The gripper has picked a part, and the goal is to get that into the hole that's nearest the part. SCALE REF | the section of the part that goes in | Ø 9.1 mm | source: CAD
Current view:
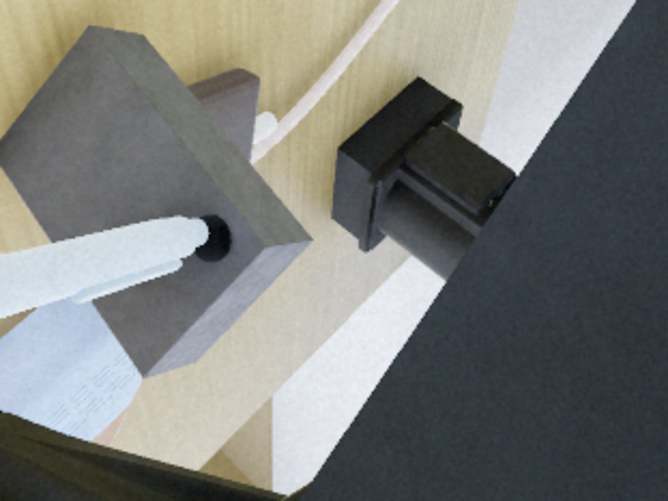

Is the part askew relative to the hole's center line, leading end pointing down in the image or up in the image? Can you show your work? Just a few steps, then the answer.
Leading end at (196, 232)
50 mm back along its center line: (74, 265)
If it were straight, that would be at (53, 248)
The difference has a component of 19.3 px down in the image
At about 5.4 px/mm, that's 19.3 / 5.4 = 3.6 mm
Its tail end leans asin(3.6 / 50) = 4° that way, so its leading end points up in the image
Answer: up

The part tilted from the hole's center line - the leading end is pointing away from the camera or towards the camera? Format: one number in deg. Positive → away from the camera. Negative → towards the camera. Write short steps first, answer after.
If it were straight, the part would be seen about 33° from end-on
It's seen about 28° from end-on
Its tail end leans 33 - 28 = 5° towards the camera, so its leading end points away from the camera
Answer: 5

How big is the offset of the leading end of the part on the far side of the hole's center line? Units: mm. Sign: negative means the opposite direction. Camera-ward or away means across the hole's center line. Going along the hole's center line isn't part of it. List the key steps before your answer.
Leading end at (196, 232), hole at (210, 238)
Gap along the axis ≈ 1.5 mm
Pushed straight in, it lands at (199, 231)
Its miss has a component of 9.8 px away from the camera
Scale that way ≈ 3.61 px/mm
Offset = 9.8 / 3.61 = 2.7 mm
Answer: 2.7
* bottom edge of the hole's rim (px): (213, 263)
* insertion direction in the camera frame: [0.54, 0.08, 0.84]
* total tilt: 7°
